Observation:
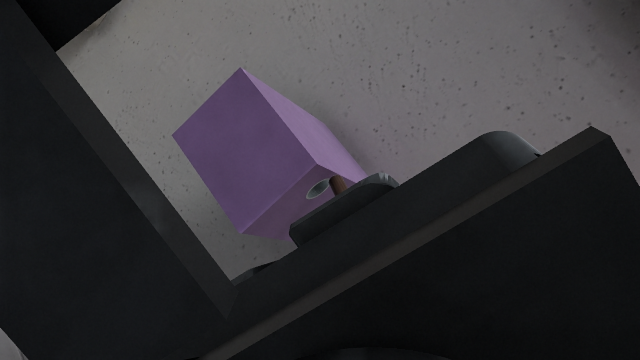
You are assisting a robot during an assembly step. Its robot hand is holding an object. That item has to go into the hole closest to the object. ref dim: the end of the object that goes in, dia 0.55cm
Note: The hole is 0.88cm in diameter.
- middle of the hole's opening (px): [318, 188]
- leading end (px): [334, 178]
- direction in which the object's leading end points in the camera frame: [-0.39, -0.78, 0.49]
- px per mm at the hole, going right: 3.0
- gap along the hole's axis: 2.1 mm
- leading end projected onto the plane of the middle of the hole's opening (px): [330, 173]
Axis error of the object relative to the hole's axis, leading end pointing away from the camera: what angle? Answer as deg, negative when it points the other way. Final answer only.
9
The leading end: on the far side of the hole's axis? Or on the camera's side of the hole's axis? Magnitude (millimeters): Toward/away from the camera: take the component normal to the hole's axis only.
camera's side, 4.3 mm
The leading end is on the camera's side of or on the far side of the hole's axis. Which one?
camera's side
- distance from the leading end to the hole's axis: 7.5 mm
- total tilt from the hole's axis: 13 degrees
